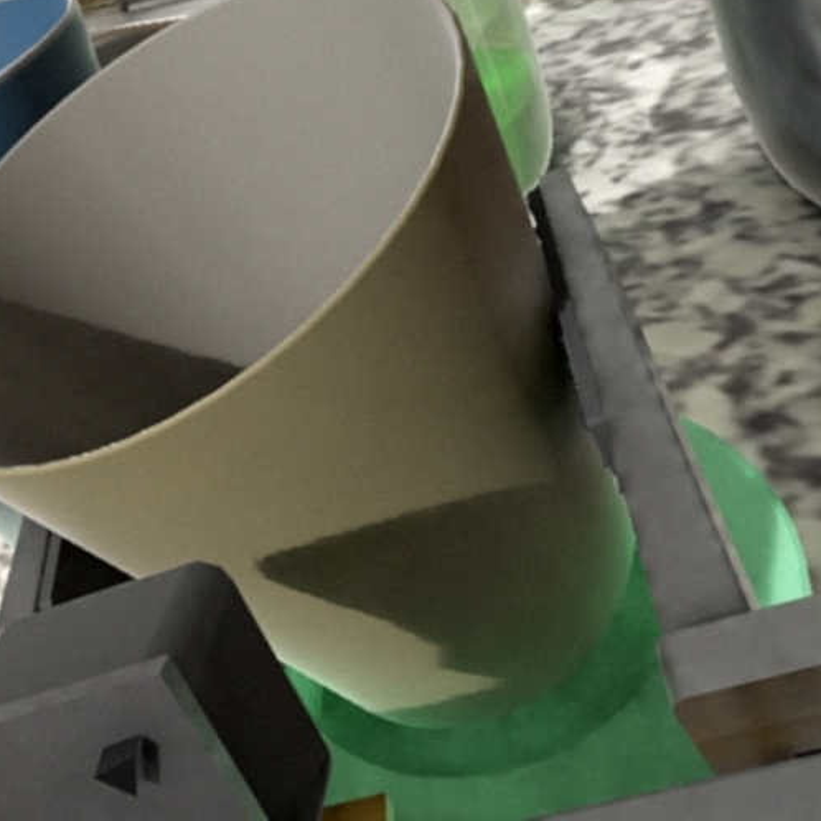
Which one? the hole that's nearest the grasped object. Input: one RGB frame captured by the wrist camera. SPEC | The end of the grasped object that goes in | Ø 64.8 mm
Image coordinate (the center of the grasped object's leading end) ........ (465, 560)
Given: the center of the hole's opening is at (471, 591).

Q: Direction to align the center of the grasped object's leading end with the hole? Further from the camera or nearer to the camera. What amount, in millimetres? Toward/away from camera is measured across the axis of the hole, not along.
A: 0.0 mm
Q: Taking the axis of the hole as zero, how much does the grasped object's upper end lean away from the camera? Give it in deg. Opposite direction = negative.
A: -7
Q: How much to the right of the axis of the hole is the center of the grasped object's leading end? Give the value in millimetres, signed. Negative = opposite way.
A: 1.1
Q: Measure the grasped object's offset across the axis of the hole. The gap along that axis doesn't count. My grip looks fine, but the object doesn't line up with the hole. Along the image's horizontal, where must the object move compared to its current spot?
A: To the left of it.
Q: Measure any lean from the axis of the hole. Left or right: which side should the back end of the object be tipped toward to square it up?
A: Right
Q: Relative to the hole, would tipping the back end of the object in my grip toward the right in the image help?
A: Yes
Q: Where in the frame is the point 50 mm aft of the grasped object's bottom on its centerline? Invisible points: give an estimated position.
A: (323, 389)
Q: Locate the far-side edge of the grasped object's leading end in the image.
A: (413, 445)
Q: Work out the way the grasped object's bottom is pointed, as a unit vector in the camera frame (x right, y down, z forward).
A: [0.50, 0.64, 0.59]
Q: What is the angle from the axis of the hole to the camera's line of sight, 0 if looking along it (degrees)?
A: 43°
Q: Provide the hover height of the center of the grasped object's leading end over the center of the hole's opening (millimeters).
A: 7.4 mm
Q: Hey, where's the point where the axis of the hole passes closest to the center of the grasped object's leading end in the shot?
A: (459, 563)
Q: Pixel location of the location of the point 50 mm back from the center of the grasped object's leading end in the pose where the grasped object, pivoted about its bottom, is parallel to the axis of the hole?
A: (372, 334)
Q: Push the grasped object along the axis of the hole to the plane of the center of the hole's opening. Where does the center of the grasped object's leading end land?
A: (477, 589)
